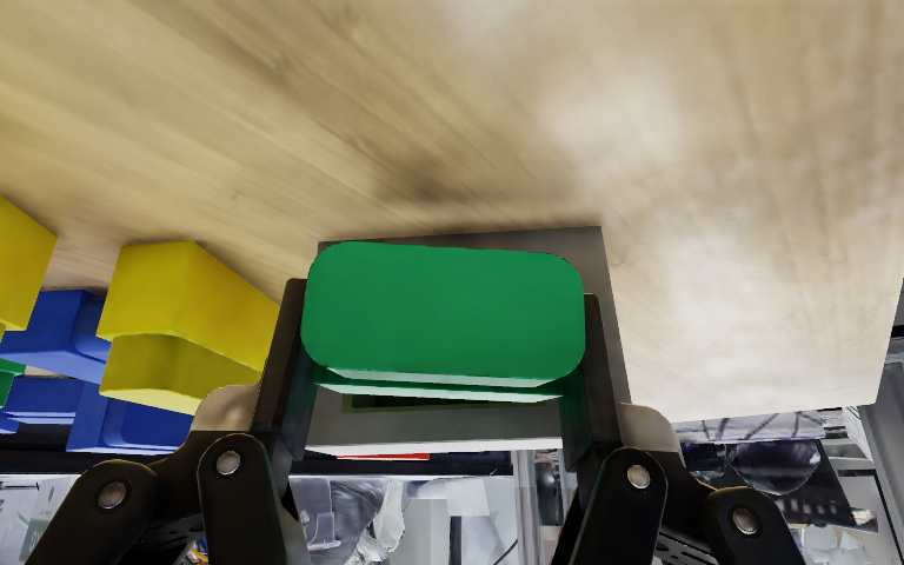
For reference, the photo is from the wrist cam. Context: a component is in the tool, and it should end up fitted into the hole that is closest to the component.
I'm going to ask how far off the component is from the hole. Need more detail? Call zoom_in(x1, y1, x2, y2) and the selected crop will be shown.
zoom_in(270, 160, 620, 510)
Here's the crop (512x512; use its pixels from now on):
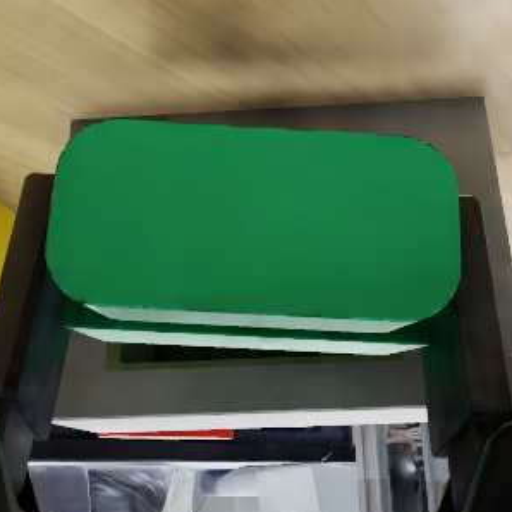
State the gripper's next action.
Tilt the component's back end 6.3° left and 6.7° toward the top of the picture, pivoting on its leading end. Twist it 4.3° counterclockwise, as seen from its back end. Move the component 0.6 mm left. Then push it straight in.
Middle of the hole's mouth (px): (251, 291)
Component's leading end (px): (249, 277)
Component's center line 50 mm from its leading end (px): (255, 228)
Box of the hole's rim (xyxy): [119, 223, 389, 363]
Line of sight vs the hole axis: 15.0°
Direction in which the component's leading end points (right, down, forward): [-0.04, 0.29, 0.96]
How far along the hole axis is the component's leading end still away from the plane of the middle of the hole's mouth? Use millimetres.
Unclear when looking along the axis: probably 7 to 25 mm. A side view would help.
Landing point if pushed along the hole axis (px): (254, 292)
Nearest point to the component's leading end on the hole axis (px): (246, 276)
